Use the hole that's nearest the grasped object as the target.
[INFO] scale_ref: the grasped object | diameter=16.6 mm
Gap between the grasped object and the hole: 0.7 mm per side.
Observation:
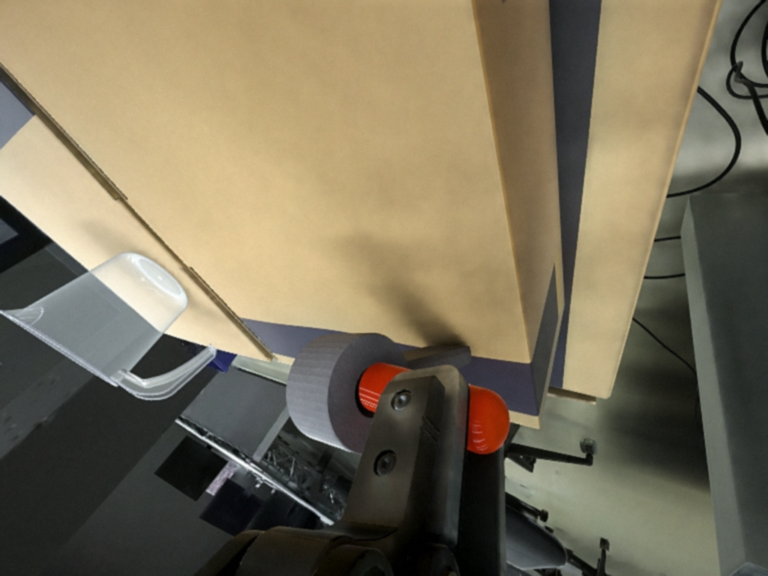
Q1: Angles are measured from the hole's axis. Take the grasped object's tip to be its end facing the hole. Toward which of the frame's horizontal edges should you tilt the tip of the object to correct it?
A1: Toward the bottom edge

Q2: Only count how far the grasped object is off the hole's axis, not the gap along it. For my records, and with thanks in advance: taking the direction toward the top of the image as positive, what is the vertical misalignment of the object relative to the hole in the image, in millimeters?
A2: +1.9 mm

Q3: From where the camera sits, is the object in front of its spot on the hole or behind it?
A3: in front

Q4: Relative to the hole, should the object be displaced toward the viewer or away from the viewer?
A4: Away from the viewer

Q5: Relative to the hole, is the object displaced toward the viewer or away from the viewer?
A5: Toward the viewer

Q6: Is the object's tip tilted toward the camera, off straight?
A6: No.

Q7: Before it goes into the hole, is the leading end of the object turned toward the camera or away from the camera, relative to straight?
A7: away
